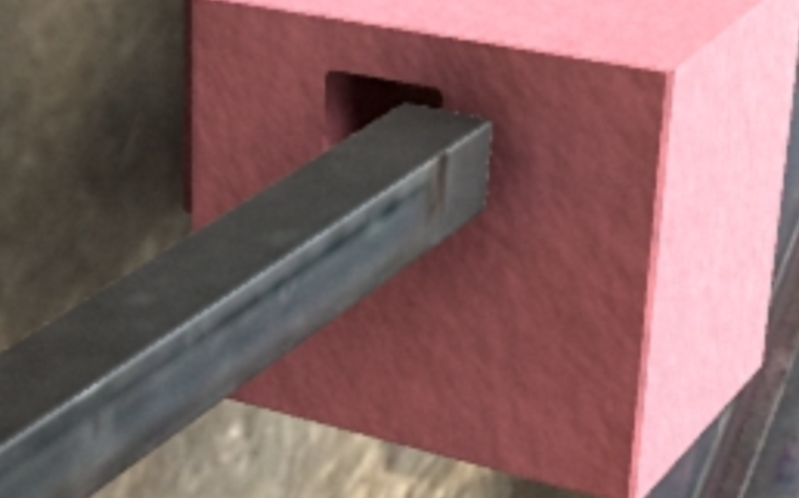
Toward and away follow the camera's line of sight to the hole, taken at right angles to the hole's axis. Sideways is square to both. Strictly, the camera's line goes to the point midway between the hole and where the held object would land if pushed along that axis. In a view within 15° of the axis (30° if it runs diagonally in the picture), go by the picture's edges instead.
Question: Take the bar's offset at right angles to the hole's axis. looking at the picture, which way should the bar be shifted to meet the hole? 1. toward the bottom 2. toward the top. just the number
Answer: 2

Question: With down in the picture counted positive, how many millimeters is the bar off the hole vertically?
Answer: 5.7 mm

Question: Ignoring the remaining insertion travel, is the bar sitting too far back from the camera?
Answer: No.

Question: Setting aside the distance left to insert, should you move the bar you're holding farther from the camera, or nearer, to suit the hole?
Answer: Farther

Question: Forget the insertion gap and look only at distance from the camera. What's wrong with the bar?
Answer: Too close to the camera.
